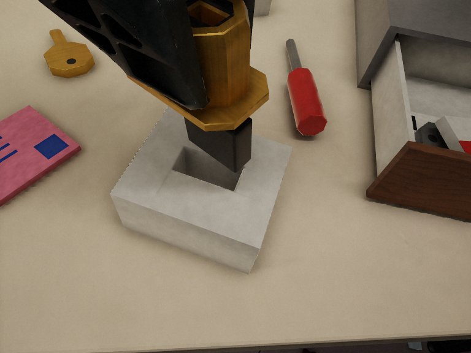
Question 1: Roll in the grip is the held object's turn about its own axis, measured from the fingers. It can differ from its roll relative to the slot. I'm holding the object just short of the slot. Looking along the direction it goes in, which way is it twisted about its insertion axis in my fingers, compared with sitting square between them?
Clockwise

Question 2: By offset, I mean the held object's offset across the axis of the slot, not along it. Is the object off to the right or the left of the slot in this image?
The right

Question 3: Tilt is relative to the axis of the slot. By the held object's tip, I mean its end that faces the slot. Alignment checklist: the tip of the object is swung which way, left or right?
right

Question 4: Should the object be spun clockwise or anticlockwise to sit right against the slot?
anticlockwise

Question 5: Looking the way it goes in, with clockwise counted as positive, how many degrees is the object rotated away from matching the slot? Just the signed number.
+22

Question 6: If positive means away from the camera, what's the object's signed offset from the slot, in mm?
-4 mm

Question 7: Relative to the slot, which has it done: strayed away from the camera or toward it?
toward

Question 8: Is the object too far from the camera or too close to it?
Too close to the camera, by 4 mm.
